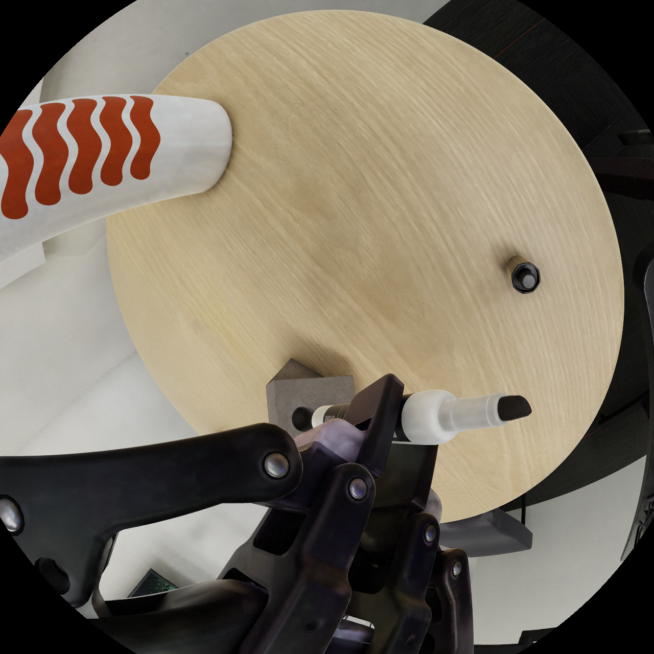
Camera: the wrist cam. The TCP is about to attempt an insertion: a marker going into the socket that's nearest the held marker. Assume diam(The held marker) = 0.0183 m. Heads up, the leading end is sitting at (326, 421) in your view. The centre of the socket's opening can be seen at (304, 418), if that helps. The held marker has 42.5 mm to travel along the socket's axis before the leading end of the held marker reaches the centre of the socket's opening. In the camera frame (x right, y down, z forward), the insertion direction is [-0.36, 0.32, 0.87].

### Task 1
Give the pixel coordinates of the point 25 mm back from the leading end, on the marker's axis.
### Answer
(344, 421)
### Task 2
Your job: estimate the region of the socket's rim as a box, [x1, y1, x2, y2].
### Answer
[291, 405, 317, 431]
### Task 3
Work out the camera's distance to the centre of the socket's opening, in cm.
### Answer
19.5 cm
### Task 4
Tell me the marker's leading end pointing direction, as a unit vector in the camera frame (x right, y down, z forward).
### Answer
[-0.37, 0.32, 0.87]
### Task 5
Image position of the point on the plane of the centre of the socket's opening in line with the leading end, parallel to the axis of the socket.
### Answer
(305, 420)
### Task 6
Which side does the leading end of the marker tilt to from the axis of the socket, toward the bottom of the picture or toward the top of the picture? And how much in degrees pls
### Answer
0.1° down
